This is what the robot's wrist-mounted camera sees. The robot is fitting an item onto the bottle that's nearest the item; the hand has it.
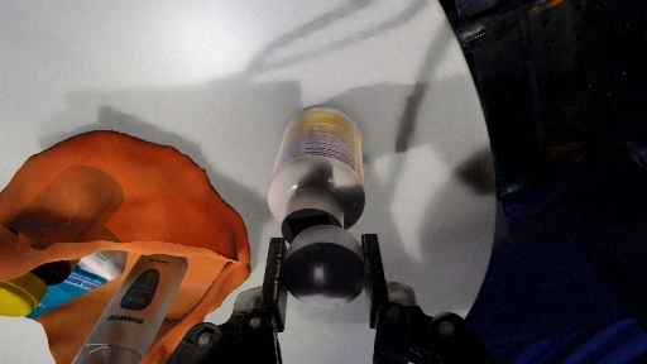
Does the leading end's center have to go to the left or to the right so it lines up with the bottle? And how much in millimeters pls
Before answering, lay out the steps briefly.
Leading end at [325, 254], bottle at [312, 231]
Gap along the axis ≈ 7.9 mm
Pushed straight on, it lands at [326, 243]
Its miss has a component of 15.3 px to the right
Scale that way ≈ 1.92 px/mm
Offset = 15.3 / 1.92 = 8.0 mm
So: Left, 8.0 mm
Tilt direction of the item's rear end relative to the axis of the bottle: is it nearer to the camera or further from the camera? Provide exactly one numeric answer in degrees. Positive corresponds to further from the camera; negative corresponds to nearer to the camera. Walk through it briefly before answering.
If it were straight, the item would be seen about 50° from end-on
It's seen about 38° from end-on
Its rear end leans 50 - 38 = 12° nearer to the camera, so its leading end points further from the camera
So: -12
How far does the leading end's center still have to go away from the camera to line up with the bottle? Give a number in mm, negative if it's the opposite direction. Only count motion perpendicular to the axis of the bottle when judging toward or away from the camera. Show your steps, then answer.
Leading end at [325, 254], bottle at [312, 231]
Gap along the axis ≈ 7.9 mm
Pushed straight on, it lands at [326, 243]
Its miss has a component of 10.0 px further from the camera
Scale that way ≈ 1.33 px/mm
Offset = 10.0 / 1.33 = 7.5 mm
So: -7.5
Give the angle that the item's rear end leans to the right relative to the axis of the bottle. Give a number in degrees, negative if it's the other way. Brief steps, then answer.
Leading end at [325, 254]
10 mm back along its center line: [325, 267]
If it were straight, that would be at [324, 270]
The difference has a component of 0.2 px to the right
At about 2.08 px/mm, that's 0.2 / 2.08 = 0.1 mm
Its rear end leans asin(0.1 / 10) = 1° that way, so its leading end points to the left
So: 1
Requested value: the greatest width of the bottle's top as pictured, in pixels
62 px
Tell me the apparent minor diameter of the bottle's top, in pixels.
43 px
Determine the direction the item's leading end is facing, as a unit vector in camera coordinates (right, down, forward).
[0.03, -0.43, 0.90]
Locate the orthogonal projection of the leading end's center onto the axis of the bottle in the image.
[310, 243]
